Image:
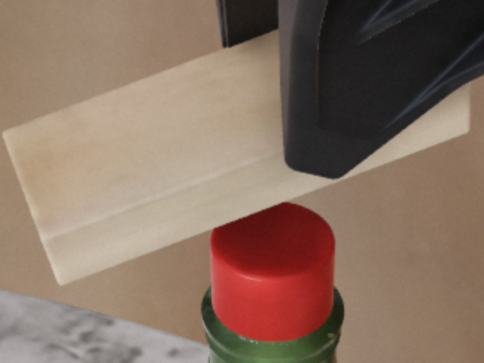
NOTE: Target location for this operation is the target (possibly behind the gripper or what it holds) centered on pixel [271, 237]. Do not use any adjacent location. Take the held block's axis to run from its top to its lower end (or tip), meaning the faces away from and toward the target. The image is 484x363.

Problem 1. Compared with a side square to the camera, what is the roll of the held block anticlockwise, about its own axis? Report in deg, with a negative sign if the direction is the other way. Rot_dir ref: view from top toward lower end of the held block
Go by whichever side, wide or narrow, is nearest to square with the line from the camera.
13
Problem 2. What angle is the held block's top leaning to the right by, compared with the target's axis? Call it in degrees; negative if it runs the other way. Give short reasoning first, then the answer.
Lower end at (239, 157)
10 mm back along its center line: (232, 122)
If it were straight, that would be at (238, 110)
The difference has a component of 5.5 px to the left
At about 5.92 px/mm, that's 5.5 / 5.92 = 0.9 mm
Its top leans asin(0.9 / 10) = 5° that way, so its lower end points to the right
Final answer: -5
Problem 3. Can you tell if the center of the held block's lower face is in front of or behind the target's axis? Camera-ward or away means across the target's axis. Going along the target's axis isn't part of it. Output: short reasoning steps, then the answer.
Lower end at (239, 157), target at (271, 237)
Gap along the axis ≈ 19.6 mm
Pushed straight on, it lands at (240, 242)
Its miss has a component of 5.0 px toward the viewer
Scale that way ≈ 3.56 px/mm
Offset = 5.0 / 3.56 = 1.4 mm
Final answer: in front
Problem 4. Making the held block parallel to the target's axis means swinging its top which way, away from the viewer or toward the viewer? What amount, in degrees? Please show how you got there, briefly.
Lower end at (239, 157)
10 mm back along its center line: (232, 122)
If it were straight, that would be at (238, 110)
The difference has a component of 9.5 px toward the viewer
At about 3.45 px/mm, that's 9.5 / 3.45 = 2.8 mm
Its top leans asin(2.8 / 10) = 16° that way, so its lower end points away from the viewer
Final answer: away, 16 deg
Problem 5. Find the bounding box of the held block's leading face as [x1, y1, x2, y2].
[19, 34, 471, 288]
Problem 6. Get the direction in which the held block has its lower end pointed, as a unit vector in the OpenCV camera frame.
[0.21, 0.58, 0.79]
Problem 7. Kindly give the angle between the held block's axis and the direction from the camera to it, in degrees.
37 deg
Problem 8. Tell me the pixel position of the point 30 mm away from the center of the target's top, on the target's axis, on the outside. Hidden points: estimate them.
(271, 103)
